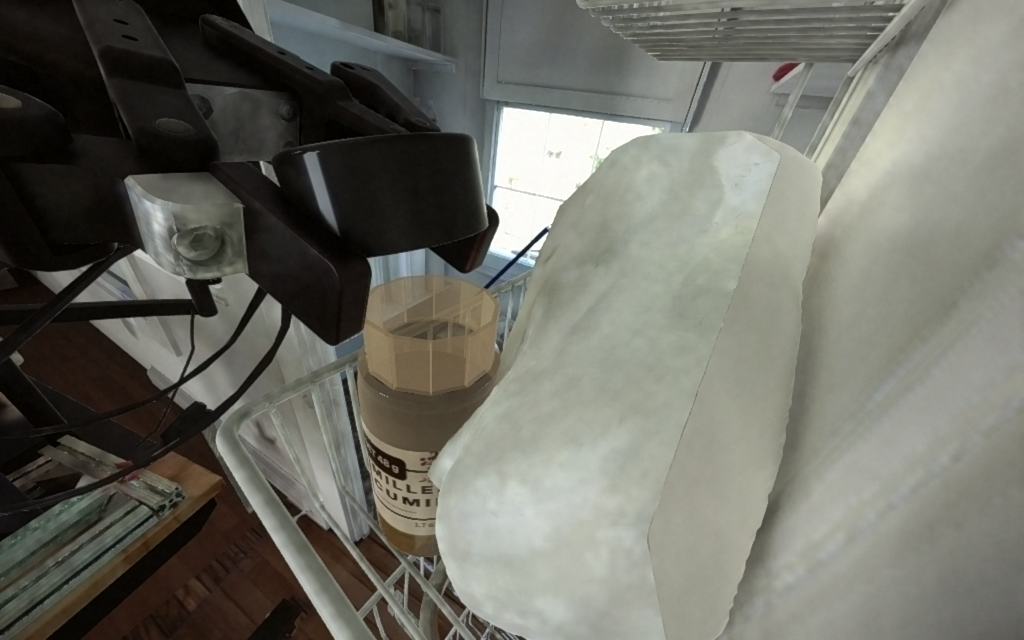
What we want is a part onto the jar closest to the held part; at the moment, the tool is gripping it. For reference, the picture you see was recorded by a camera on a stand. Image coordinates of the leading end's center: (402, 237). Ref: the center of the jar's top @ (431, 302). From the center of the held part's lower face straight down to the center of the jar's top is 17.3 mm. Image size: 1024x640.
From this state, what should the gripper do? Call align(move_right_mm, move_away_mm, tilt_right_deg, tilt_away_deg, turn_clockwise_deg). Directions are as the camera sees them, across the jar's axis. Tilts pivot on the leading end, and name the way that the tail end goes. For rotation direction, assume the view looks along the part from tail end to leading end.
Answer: align(7.0, -3.5, 12, -11, 0)
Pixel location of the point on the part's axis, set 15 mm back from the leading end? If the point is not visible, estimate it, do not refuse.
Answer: (386, 172)
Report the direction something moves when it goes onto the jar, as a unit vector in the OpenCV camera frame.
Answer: [-0.13, 0.84, 0.53]
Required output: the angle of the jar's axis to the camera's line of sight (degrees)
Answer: 60
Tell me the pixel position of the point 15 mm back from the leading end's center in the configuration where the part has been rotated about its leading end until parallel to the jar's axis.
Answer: (399, 173)
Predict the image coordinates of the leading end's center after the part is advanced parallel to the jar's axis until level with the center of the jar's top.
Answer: (405, 296)
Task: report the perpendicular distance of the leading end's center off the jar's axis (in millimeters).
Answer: 7.8
